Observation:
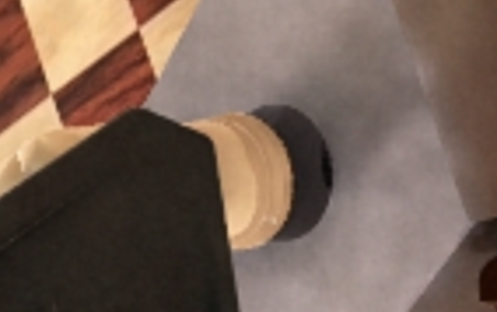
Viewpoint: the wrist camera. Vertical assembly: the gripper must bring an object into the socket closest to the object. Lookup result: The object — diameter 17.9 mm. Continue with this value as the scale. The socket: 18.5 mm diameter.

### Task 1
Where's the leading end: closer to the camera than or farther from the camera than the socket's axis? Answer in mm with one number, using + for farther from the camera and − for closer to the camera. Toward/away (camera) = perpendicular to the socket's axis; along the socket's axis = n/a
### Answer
1.8
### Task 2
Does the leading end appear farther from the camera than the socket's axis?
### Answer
Yes
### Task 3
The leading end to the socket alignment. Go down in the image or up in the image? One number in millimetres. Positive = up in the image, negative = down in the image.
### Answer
0.4
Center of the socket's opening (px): (277,172)
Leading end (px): (243,180)
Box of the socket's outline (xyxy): [226, 104, 332, 241]
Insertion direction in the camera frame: [0.68, -0.07, 0.73]
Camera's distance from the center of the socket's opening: 15.4 cm
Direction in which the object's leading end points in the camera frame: [0.69, -0.06, 0.72]
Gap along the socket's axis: 4.9 mm
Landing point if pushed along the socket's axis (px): (267,177)
